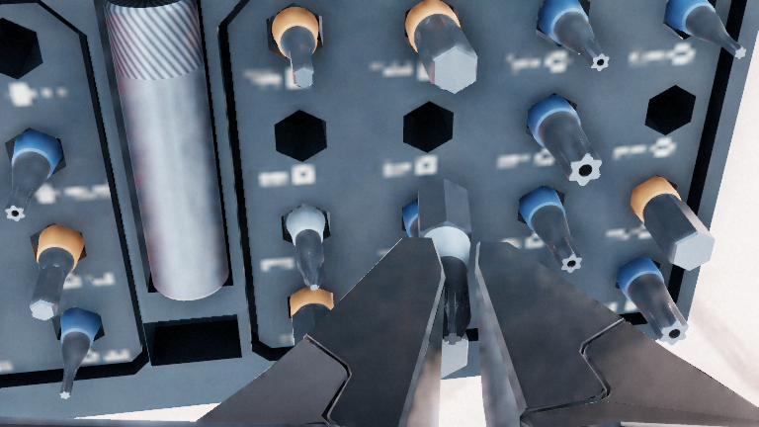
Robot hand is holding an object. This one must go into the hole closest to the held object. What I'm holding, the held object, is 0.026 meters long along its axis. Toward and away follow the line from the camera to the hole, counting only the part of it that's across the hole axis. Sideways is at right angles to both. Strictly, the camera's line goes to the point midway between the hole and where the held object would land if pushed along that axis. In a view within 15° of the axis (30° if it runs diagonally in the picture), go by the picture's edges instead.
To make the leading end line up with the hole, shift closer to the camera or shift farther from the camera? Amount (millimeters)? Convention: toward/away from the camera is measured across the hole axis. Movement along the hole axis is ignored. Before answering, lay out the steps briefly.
Leading end at [441, 197], hole at [428, 127]
Gap along the axis ≈ 11.4 mm
Pushed straight in, it lands at [425, 155]
Its miss has a component of 25.5 px farther from the camera
Scale that way ≈ 6.06 px/mm
Offset = 25.5 / 6.06 = 4.2 mm
Final answer: Closer, 4.2 mm
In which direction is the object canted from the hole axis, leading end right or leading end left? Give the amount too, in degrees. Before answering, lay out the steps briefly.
Leading end at [441, 197]
20 mm back along its center line: [449, 303]
If it were straight, that would be at [477, 289]
The difference has a component of 30.5 px left
At about 8.73 px/mm, that's 30.5 / 8.73 = 3.5 mm
Its tail end leans asin(3.5 / 20) = 10° that way, so its leading end points right
Final answer: Right, 10°
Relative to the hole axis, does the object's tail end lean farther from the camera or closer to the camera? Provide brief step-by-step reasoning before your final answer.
Leading end at [441, 197]
20 mm back along its center line: [449, 303]
If it were straight, that would be at [477, 289]
The difference has a component of 4.6 px farther from the camera
At about 6.66 px/mm, that's 4.6 / 6.66 = 0.7 mm
Its tail end leans asin(0.7 / 20) = 2° that way, so its leading end points closer to the camera
Final answer: Farther
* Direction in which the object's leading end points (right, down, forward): [0.01, -0.62, 0.78]
